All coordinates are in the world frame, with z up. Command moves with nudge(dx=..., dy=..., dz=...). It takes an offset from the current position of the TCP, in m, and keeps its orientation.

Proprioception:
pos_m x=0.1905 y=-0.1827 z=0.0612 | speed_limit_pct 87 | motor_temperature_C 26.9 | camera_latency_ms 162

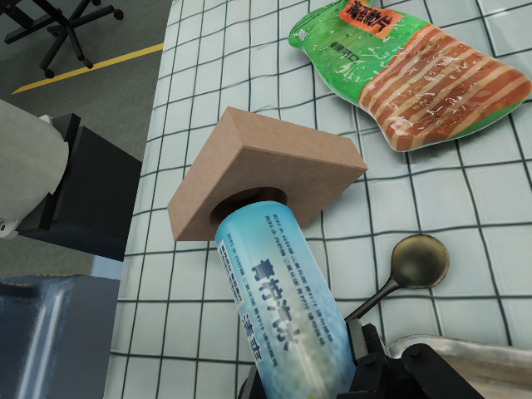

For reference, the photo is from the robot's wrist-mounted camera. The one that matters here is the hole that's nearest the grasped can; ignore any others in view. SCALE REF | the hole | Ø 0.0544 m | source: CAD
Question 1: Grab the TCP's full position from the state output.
x=0.1905 y=-0.1827 z=0.0612
